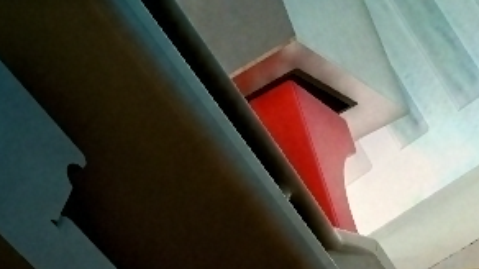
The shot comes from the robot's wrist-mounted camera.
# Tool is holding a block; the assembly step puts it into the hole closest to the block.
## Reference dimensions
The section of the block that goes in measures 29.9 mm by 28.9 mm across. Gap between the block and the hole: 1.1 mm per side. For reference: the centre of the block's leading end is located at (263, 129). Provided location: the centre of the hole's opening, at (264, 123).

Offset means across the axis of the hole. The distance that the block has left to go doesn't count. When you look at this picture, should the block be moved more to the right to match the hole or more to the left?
right

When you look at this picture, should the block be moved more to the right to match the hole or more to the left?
right

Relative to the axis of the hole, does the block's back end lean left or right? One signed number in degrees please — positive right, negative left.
-3

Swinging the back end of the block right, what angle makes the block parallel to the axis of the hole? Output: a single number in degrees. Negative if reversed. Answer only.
+3

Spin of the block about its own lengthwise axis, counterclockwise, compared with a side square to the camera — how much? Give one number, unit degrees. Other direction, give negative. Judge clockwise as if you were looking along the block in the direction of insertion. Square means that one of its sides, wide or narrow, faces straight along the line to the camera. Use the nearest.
+23

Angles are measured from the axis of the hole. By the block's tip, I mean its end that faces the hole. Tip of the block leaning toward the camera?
No
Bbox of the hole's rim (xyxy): [172, 73, 350, 163]
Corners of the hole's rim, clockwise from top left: (172, 142), (293, 73), (350, 105), (242, 163)
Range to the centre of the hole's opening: 18.2 cm
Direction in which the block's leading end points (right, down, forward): [-0.26, -0.91, 0.33]
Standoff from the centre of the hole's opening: 0.20 cm
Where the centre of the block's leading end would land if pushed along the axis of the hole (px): (261, 121)
